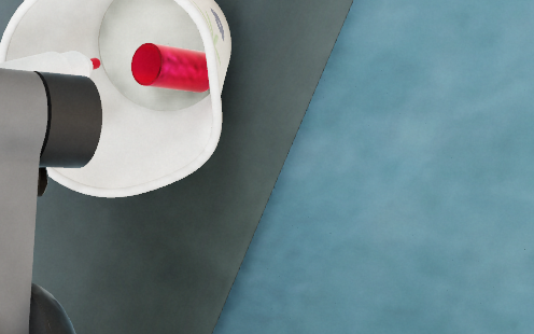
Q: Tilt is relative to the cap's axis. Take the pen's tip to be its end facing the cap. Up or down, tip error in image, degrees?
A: Up 13°
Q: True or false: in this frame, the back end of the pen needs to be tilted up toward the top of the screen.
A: True
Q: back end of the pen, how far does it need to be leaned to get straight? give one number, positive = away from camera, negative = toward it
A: +14°
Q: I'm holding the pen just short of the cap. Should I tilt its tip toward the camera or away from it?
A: Toward the camera.
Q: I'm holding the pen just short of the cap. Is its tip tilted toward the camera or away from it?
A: Away from the camera.
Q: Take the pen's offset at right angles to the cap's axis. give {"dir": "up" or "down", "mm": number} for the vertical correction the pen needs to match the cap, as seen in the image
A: {"dir": "up", "mm": 2}
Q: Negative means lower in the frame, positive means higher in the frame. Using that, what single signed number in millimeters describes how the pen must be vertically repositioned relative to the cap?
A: +2 mm
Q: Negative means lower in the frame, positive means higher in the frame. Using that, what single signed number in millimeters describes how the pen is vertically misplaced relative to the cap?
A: -2 mm
